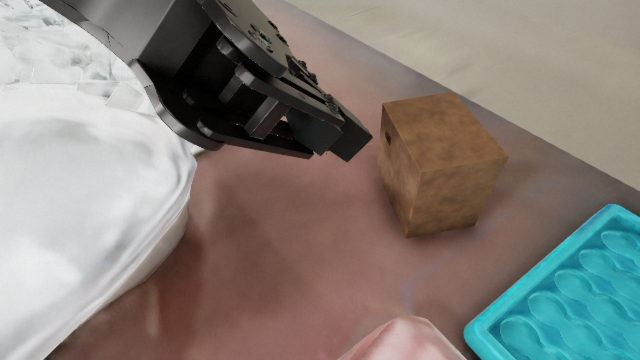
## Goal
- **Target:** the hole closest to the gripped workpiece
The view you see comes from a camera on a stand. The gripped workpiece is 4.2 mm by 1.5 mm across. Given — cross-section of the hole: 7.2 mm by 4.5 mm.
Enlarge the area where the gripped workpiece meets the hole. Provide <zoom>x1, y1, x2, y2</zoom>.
<zoom>330, 90, 430, 190</zoom>
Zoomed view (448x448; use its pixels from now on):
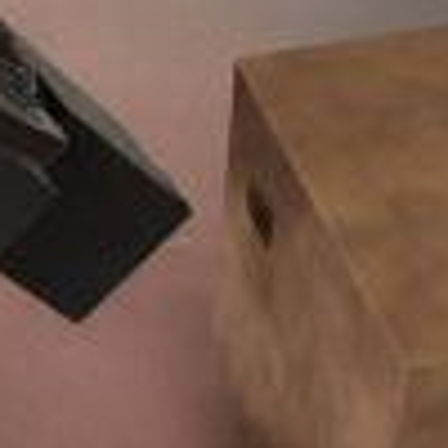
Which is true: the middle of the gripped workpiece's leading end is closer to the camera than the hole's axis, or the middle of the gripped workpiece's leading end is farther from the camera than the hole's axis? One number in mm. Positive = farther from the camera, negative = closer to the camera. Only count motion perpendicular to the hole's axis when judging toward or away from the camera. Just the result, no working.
-0.4
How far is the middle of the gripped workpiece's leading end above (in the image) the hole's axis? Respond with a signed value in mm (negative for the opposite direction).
-0.1
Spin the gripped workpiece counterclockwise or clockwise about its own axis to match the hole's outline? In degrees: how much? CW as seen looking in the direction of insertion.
Hard to tell from this view: probably between 31.0° clockwise and 18.0° counterclockwise. A closer look or another angle would help.
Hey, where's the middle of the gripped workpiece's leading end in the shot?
[186, 226]
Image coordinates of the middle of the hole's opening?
[259, 213]
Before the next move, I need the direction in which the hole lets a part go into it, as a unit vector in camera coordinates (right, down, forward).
[0.98, -0.17, 0.06]
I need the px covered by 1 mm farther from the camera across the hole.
3.0
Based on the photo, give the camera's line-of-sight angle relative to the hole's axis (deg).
73.3°
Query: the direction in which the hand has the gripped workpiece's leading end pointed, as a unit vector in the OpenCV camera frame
[0.97, -0.20, 0.15]
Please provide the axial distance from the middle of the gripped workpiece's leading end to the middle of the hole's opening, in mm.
7.5 mm
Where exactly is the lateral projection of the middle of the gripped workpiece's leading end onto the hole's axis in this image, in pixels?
[185, 225]
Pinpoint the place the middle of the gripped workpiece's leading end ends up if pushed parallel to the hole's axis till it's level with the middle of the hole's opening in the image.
[260, 214]
